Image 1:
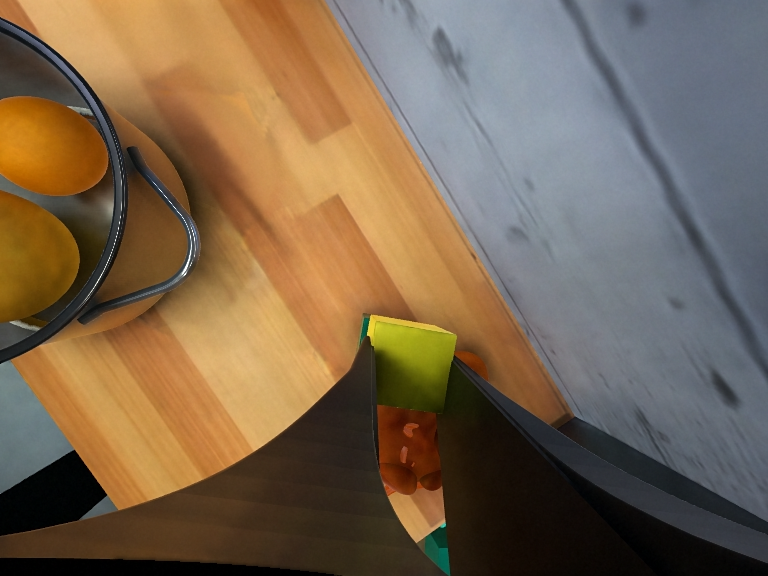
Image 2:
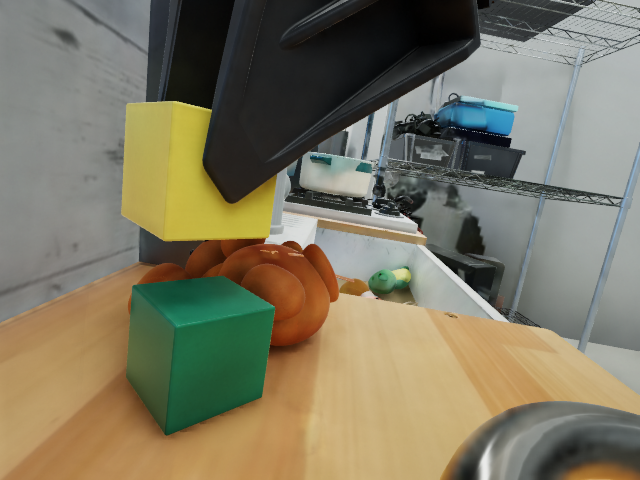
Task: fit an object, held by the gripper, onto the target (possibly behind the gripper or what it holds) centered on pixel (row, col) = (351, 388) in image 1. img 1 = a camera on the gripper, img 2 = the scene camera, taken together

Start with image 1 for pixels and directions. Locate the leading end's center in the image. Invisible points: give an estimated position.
(397, 351)
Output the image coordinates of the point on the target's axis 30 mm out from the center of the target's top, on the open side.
(396, 366)
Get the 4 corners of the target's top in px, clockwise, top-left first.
(363, 317), (421, 326), (412, 384), (353, 376)
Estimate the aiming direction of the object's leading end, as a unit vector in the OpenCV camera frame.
[-0.10, 0.00, 0.99]
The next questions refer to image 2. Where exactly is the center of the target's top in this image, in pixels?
(204, 295)
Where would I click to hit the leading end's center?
(195, 227)
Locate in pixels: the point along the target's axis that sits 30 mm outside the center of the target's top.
(216, 190)
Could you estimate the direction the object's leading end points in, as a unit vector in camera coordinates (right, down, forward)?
[-0.15, 0.97, 0.19]
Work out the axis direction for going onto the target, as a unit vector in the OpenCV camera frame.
[-0.16, 0.97, 0.19]
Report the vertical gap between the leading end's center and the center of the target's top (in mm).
19.6
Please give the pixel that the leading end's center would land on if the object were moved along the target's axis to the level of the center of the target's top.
(188, 295)
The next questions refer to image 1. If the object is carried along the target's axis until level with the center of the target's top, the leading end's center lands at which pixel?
(392, 343)
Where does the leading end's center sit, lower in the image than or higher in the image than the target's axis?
higher
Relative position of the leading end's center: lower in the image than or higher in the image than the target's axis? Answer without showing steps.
higher
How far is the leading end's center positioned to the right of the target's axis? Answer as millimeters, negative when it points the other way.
2.1
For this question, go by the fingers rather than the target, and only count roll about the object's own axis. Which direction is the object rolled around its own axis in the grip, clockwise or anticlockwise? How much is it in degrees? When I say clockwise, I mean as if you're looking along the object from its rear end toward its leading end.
1° anticlockwise
